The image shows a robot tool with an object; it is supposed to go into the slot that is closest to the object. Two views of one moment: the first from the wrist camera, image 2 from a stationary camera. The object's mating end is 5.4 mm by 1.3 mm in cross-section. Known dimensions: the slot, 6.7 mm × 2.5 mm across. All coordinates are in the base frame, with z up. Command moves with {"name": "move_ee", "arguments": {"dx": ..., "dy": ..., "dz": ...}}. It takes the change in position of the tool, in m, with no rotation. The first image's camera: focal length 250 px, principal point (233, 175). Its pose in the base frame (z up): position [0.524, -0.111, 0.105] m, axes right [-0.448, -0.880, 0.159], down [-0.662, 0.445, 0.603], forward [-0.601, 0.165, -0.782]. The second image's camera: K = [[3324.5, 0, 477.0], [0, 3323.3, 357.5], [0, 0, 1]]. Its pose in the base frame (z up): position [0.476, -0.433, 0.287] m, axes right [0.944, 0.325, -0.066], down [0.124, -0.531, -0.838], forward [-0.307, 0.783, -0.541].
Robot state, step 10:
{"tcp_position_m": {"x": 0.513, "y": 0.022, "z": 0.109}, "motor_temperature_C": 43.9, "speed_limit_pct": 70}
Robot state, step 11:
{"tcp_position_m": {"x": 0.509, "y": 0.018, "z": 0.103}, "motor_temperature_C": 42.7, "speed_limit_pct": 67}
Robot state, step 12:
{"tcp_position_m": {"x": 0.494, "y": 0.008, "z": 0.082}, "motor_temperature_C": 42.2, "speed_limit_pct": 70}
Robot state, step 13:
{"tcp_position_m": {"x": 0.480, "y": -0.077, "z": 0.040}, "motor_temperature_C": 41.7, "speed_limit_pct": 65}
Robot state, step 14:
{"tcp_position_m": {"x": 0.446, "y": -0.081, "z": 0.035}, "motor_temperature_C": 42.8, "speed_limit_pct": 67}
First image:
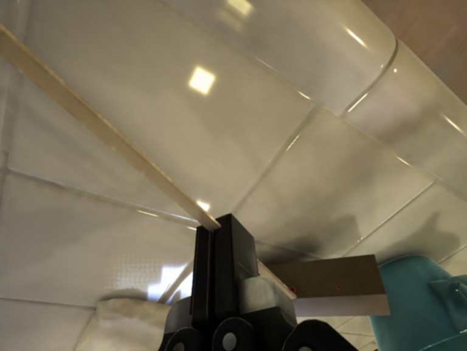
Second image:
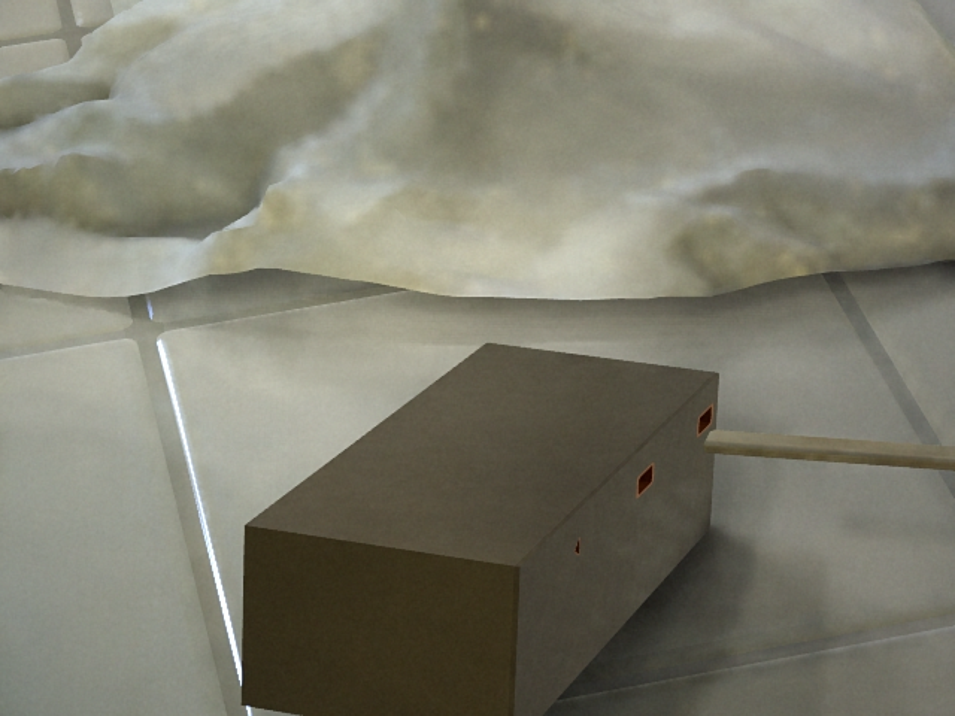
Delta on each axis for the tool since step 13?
{"x": -0.034, "y": -0.004, "z": -0.005}
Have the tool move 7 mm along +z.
{"name": "move_ee", "arguments": {"dx": 0.000, "dy": 0.000, "dz": 0.007}}
